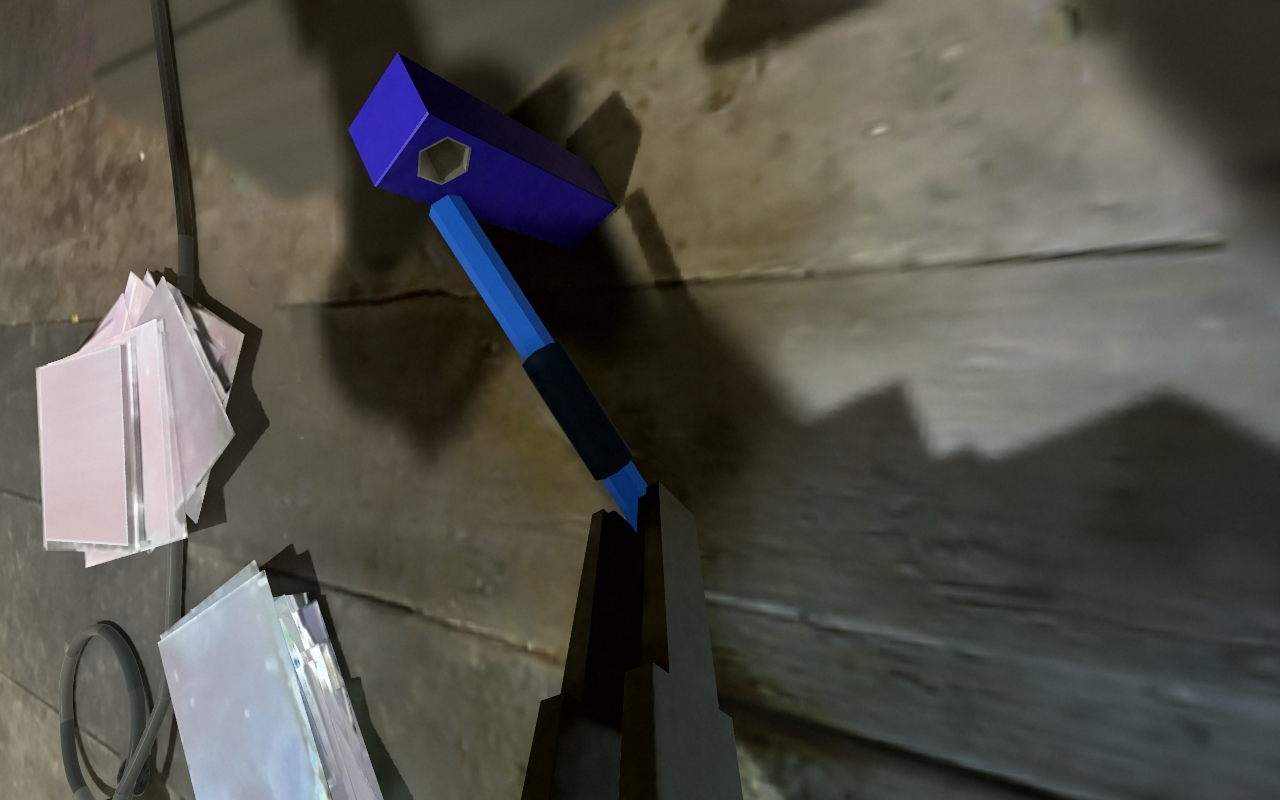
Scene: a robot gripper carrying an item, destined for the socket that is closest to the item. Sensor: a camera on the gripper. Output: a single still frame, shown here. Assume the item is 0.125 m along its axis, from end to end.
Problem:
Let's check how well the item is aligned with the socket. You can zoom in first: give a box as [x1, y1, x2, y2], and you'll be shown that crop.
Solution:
[330, 120, 540, 330]
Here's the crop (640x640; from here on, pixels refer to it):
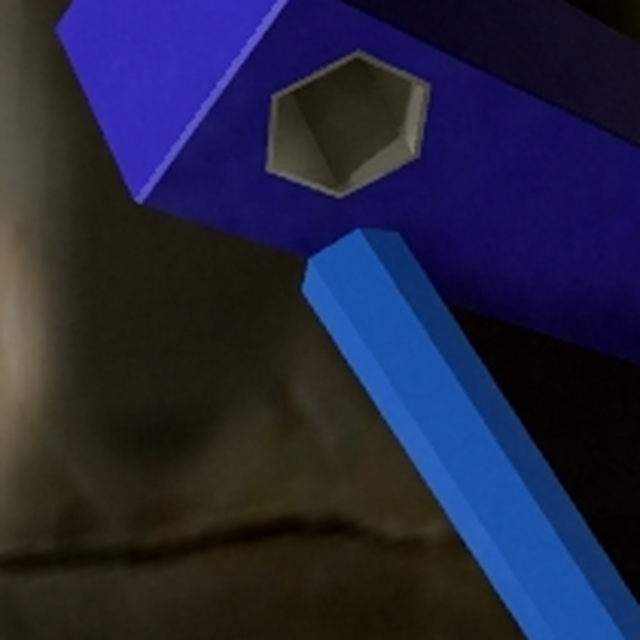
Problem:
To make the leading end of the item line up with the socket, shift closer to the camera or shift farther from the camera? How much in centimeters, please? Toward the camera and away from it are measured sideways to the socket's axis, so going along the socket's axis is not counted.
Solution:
farther, 0.17 cm
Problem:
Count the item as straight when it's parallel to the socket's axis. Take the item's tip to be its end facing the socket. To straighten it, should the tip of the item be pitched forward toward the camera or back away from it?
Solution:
The tip should be pitched back away from the camera.
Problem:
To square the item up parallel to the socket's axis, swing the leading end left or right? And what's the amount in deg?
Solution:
right, 6°
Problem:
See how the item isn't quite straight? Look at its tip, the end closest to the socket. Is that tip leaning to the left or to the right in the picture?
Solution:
Left
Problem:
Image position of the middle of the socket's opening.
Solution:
x=348, y=127
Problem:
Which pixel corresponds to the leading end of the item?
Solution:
x=349, y=261
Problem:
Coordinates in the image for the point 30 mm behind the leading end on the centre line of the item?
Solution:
x=546, y=564
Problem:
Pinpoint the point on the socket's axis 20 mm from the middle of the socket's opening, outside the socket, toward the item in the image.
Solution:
x=438, y=306
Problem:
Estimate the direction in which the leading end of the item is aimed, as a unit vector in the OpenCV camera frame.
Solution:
[-0.54, -0.84, -0.04]
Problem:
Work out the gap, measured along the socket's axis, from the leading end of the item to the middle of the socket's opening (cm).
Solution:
1.39 cm
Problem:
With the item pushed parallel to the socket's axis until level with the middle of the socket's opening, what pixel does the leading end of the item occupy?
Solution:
x=288, y=135
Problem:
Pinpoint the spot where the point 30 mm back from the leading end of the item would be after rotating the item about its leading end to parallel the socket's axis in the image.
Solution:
x=493, y=552
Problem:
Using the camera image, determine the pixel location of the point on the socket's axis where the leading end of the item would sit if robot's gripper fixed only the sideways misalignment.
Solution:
x=410, y=250
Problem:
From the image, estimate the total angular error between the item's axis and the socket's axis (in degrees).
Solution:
16°
